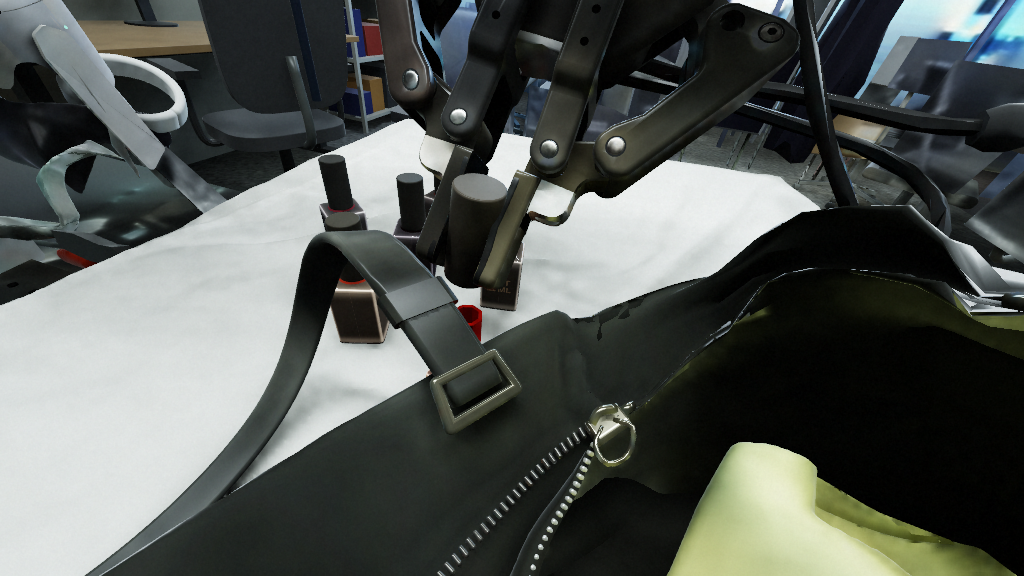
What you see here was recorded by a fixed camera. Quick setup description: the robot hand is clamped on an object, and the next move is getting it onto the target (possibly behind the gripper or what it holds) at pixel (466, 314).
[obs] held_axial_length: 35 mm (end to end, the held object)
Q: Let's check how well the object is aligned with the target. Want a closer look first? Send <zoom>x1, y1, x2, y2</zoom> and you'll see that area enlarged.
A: <zoom>360, 150, 610, 400</zoom>
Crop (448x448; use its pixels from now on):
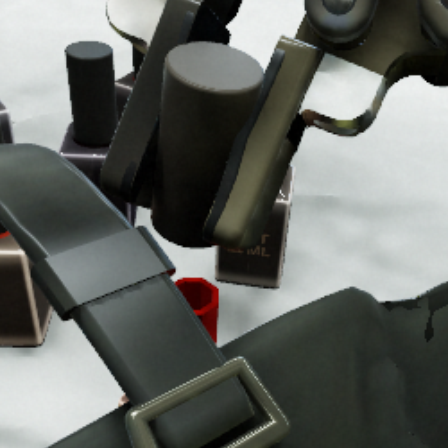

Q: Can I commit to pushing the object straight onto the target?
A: Not yet. Swing the object's back end 6 deg left and 5 deg away from the camera, pivoting on its lower end. Then push it straight on.
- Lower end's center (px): [192, 220]
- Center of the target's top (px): [191, 295]
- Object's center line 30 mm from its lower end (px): [212, 90]
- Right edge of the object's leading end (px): [234, 224]
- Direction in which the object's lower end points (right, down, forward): [-0.19, 0.72, 0.67]
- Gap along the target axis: 20.7 mm
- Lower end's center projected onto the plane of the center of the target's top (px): [191, 295]
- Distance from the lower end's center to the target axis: 0.1 mm
